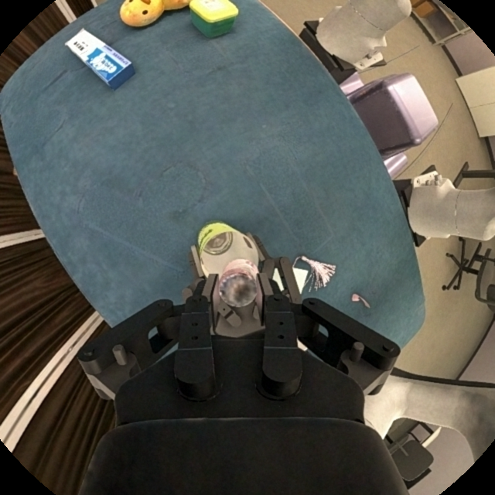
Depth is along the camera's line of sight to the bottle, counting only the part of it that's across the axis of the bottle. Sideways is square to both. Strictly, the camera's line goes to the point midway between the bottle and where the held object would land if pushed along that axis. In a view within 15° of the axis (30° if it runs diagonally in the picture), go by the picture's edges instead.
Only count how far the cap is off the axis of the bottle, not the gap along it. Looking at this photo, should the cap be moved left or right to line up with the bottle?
It should be moved right.
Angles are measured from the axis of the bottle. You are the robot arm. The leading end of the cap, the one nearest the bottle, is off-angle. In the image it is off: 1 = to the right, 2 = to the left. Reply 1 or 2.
1
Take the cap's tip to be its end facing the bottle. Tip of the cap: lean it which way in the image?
Left
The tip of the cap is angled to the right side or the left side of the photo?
It is angled to the right side.
